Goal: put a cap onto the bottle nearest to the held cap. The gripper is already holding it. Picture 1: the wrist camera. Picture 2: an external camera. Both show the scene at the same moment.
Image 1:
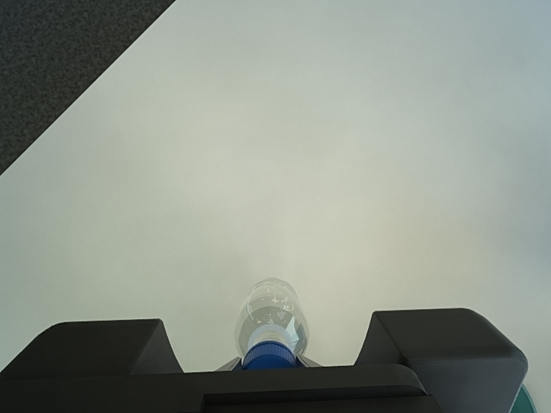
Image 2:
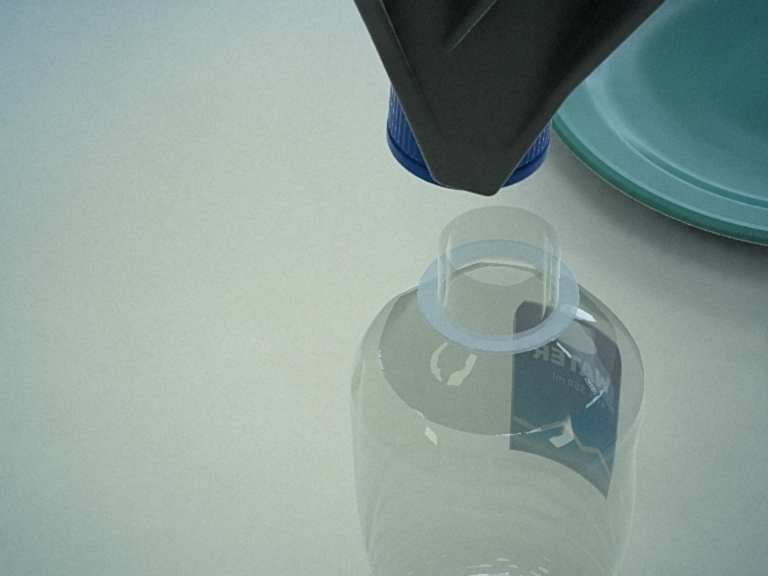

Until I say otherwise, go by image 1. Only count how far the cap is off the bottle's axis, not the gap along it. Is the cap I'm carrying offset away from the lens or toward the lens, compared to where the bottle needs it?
It's offset toward the lens.
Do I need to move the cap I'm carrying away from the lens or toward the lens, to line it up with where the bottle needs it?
I need to move it away from the lens.
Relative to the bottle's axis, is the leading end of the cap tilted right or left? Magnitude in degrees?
0°
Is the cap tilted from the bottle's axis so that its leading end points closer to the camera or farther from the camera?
closer
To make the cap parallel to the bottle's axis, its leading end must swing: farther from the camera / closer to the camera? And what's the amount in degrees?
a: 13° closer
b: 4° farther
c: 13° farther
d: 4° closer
b
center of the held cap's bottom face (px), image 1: (269, 368)
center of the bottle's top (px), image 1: (270, 356)
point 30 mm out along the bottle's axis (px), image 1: (269, 382)
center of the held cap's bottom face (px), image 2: (467, 138)
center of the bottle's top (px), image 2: (499, 246)
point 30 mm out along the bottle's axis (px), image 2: (501, 127)
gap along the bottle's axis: 2.8 cm
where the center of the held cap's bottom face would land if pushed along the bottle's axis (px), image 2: (467, 249)
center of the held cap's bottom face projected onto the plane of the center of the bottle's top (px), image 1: (270, 346)
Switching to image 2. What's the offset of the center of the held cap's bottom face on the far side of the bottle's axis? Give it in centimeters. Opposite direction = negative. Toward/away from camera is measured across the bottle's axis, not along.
-0.1
